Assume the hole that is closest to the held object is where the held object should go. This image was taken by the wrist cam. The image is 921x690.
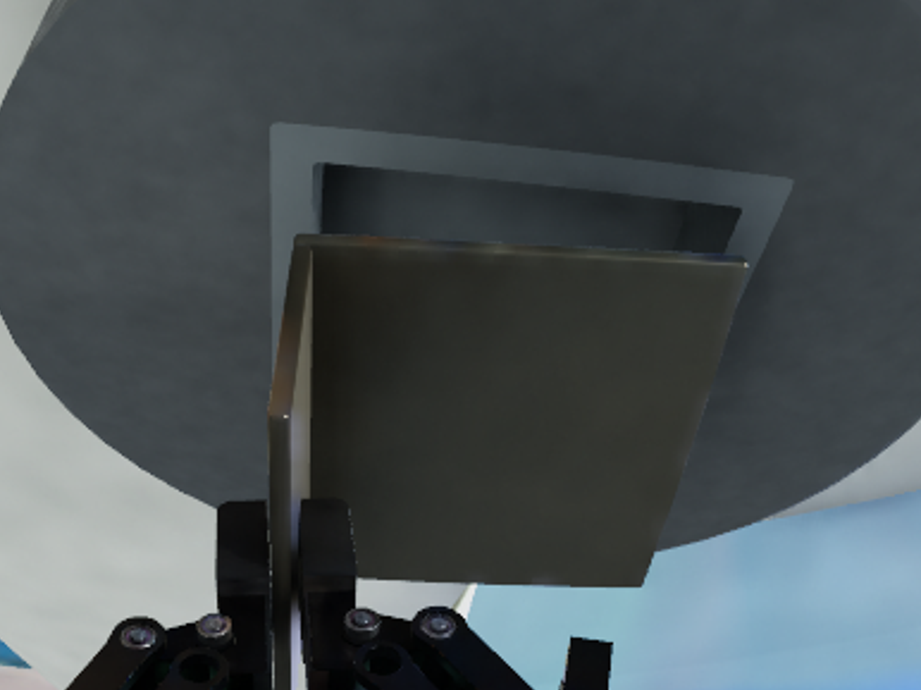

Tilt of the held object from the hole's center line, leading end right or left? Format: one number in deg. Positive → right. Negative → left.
-3.7
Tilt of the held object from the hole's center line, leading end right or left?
Left
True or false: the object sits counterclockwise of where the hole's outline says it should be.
True.
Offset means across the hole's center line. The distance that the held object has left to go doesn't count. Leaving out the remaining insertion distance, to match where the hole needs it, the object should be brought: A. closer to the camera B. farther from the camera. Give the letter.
B
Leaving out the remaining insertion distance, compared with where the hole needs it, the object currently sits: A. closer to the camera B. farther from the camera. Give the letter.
A
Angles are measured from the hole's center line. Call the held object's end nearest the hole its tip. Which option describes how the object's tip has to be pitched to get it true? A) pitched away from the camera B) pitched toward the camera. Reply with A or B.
B
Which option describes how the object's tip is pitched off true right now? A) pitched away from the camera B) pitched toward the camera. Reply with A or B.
A
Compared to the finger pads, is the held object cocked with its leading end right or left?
Right
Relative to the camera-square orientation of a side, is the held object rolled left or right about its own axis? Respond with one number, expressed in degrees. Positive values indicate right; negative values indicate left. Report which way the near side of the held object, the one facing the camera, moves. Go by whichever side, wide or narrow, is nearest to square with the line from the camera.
10.1
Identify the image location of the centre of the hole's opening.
[496, 338]
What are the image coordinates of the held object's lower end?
[496, 432]
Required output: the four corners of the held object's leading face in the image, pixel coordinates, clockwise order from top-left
[294, 229], [746, 253], [641, 578], [294, 565]
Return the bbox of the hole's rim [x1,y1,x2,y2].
[303, 161, 743, 465]
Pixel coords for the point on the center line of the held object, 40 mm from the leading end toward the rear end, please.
[508, 621]
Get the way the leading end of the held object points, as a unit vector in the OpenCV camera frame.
[0.10, -0.59, 0.80]
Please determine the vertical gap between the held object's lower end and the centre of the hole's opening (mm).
27.7 mm
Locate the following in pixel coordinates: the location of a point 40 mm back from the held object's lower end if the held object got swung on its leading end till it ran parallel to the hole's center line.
[489, 648]
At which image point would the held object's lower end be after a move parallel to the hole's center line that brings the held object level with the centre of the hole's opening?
[497, 308]
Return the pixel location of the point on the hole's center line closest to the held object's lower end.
[494, 459]
